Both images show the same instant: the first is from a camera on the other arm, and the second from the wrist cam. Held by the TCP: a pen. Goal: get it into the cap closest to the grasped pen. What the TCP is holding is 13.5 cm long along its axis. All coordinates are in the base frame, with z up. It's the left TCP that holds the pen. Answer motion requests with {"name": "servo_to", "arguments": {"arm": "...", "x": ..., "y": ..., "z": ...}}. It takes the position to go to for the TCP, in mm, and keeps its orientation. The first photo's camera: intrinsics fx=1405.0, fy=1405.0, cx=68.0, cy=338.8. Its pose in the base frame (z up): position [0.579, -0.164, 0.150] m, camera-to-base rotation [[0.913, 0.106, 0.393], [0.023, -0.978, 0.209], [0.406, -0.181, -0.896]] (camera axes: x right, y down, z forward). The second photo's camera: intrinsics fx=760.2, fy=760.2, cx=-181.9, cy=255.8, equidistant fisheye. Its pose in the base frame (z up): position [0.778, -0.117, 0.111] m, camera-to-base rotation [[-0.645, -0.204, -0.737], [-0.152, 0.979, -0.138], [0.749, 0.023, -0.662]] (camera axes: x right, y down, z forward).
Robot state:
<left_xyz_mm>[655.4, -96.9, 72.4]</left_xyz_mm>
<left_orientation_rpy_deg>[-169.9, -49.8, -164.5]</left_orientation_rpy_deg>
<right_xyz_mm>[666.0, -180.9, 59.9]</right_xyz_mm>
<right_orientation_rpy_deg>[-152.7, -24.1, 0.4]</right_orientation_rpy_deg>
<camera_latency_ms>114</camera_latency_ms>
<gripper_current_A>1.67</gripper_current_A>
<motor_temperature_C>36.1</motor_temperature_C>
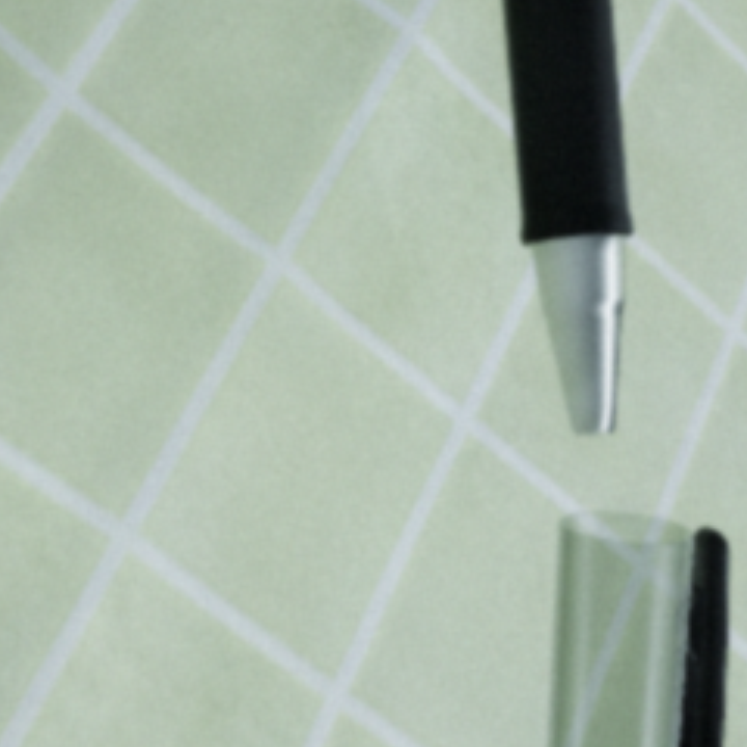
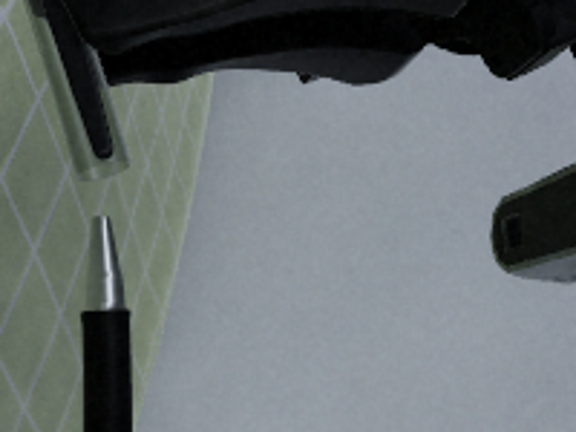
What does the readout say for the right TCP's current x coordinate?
666.0
